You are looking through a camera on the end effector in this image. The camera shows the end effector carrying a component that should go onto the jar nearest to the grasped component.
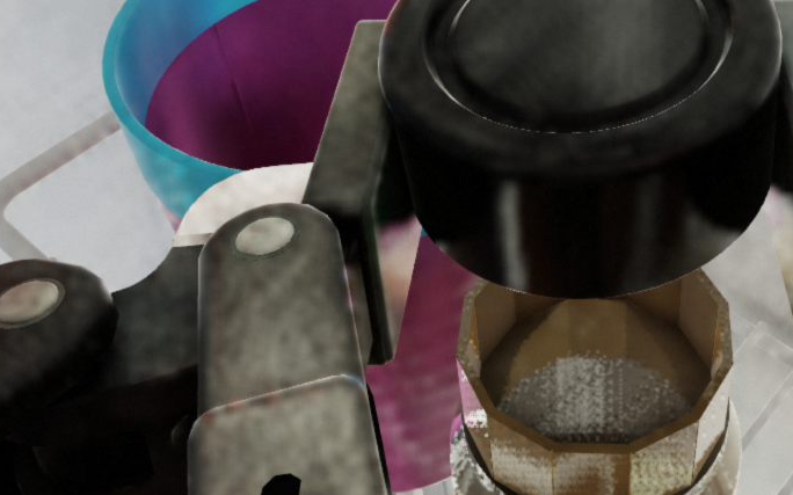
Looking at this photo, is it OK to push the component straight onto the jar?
Not yet. Swing the component's tail end 3° right and 2° to the far side, pivoting on its bottom. Shift the component 1.8 mm to the near side. Then slide it straight on.
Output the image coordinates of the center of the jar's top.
(593, 328)
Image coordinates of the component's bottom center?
(589, 149)
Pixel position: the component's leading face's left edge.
(407, 156)
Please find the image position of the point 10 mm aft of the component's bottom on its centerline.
(583, 88)
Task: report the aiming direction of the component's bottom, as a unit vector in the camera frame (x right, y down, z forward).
[0.07, 0.74, 0.67]
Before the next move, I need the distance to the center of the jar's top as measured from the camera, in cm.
15.9 cm
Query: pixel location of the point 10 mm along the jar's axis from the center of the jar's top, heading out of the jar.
(593, 281)
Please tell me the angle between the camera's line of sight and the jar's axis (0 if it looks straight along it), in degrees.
37
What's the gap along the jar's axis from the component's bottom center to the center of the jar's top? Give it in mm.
32.3 mm
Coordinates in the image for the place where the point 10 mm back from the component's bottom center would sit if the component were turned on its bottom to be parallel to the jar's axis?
(589, 86)
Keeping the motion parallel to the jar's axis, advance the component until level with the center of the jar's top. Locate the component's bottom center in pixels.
(589, 318)
